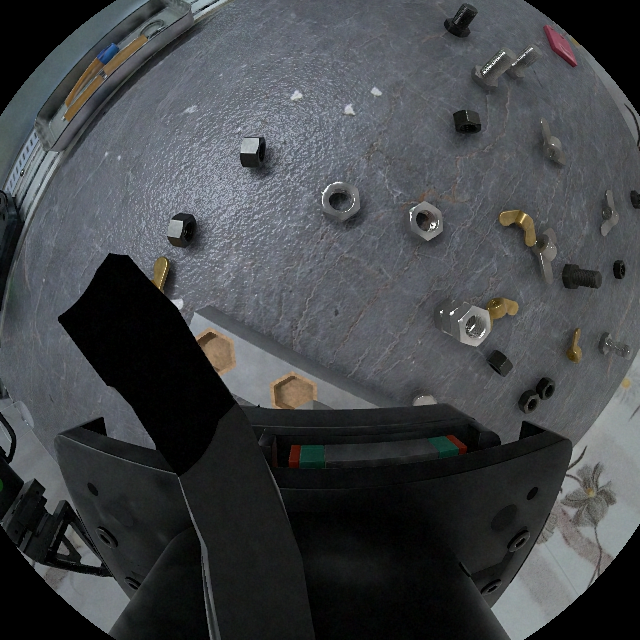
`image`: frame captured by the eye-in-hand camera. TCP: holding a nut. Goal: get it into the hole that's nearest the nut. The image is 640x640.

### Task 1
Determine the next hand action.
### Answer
Move the nut 0.013 m to the left and 0.003 m away from the viewer. Then push it straight in.
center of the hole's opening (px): [293, 395]
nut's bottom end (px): [313, 420]
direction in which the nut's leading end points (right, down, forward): [-0.01, -0.18, 0.98]
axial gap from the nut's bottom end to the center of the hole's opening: 0.030 m
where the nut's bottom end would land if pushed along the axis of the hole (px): [314, 393]
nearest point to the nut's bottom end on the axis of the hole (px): [289, 422]
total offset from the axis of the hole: 0.014 m
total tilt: 2°
